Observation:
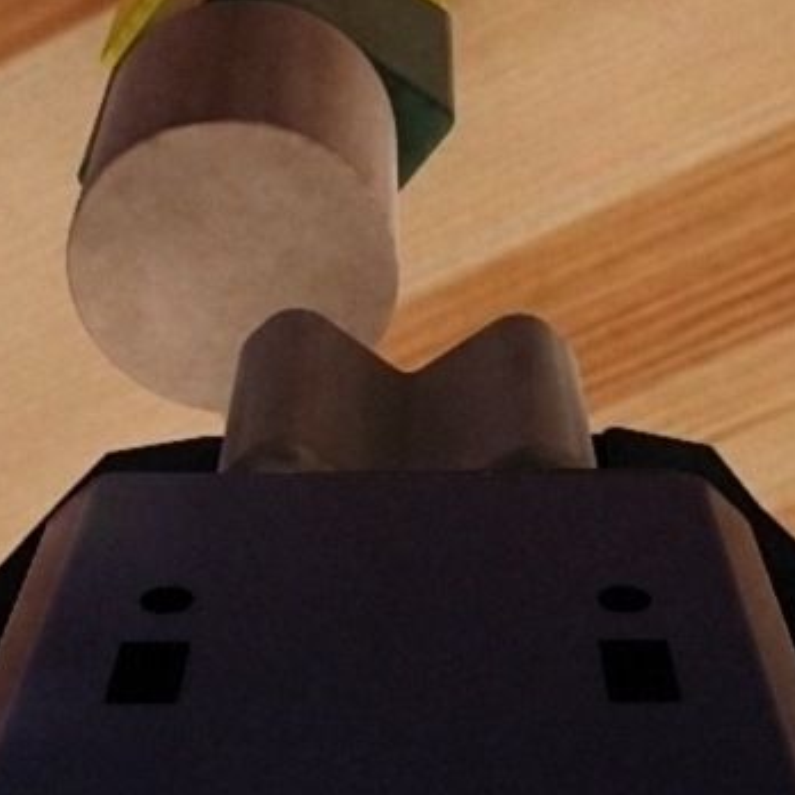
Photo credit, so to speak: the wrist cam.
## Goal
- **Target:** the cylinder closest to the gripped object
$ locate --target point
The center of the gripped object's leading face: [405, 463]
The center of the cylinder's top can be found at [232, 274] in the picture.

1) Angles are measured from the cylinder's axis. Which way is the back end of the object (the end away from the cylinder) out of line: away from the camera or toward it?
Toward it

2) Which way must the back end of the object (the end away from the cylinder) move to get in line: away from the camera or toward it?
Away from the camera

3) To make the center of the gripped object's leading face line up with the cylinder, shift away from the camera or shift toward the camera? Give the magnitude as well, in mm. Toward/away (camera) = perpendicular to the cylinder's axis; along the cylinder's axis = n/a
3.8 mm toward

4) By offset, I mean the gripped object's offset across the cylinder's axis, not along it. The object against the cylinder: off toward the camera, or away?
away

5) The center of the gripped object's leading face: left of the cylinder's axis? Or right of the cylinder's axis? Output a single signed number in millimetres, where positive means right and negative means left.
15.2

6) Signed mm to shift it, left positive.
15.2 mm
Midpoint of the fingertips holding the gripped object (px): [405, 594]
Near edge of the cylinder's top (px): [241, 119]
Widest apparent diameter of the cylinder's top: 337 px
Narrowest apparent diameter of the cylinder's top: 293 px
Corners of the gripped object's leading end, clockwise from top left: [237, 305], [580, 313], [561, 611], [239, 605]
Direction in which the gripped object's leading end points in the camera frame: [-0.02, -0.41, 0.91]
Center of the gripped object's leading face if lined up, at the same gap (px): [211, 407]
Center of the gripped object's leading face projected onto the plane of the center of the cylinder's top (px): [405, 327]
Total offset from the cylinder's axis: 15.6 mm
